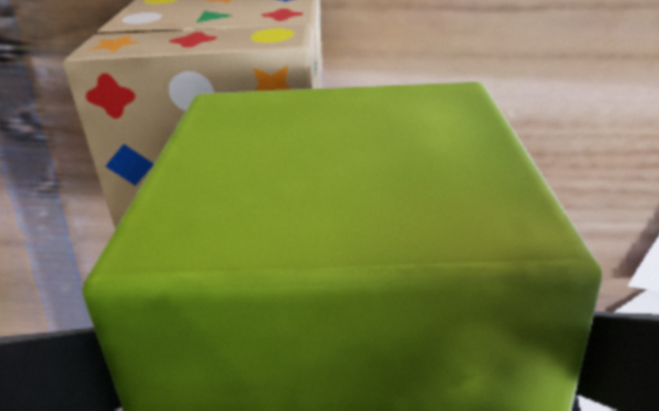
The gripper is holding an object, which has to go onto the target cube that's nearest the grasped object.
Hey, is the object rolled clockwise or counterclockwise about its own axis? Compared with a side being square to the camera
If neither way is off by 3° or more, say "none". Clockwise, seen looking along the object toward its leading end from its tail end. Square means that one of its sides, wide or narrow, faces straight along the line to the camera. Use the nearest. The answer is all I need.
none
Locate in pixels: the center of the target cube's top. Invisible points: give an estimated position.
(205, 161)
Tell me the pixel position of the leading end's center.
(343, 205)
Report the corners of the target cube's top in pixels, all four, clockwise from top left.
(57, 60), (310, 46), (325, 245), (119, 254)
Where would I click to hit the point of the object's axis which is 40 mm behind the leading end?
(346, 357)
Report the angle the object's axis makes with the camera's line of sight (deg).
35.2°
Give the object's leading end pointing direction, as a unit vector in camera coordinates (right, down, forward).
[0.01, -0.46, 0.89]
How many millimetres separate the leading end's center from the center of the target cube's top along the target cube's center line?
14.4 mm
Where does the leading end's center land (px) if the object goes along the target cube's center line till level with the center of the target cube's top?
(342, 169)
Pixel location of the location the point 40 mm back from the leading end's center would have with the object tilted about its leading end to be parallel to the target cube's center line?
(349, 361)
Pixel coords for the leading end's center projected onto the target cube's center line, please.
(191, 196)
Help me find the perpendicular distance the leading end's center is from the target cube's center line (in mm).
33.1 mm
